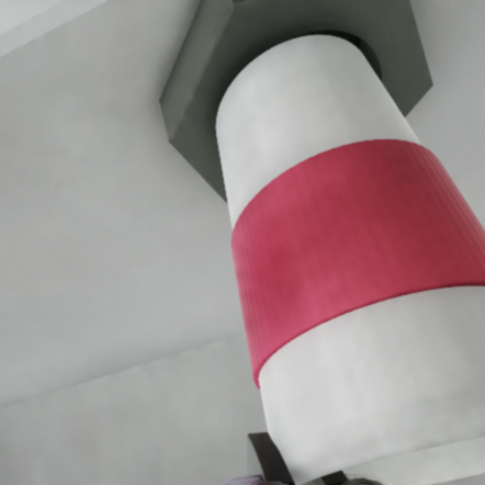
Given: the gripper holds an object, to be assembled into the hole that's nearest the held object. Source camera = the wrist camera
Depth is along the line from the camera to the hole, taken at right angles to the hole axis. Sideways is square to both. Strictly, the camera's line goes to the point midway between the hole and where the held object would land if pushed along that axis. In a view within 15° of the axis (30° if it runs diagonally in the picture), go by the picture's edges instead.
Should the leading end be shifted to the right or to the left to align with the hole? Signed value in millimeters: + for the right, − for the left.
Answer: 3
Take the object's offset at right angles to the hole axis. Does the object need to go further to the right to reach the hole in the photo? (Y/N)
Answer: Y
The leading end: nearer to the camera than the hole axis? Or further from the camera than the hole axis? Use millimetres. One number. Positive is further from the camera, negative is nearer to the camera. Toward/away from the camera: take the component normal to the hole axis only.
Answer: -7
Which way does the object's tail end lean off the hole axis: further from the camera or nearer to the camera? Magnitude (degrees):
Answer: 3 degrees further
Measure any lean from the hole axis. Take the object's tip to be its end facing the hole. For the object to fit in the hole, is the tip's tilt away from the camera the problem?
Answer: No
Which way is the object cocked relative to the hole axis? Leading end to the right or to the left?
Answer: Right
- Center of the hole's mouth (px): (299, 114)
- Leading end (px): (290, 110)
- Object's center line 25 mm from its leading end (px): (305, 151)
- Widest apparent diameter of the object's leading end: 170 px
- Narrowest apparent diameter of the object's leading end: 116 px
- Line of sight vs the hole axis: 41 degrees
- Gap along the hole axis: 3 mm
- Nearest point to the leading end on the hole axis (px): (301, 119)
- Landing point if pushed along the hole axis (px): (288, 106)
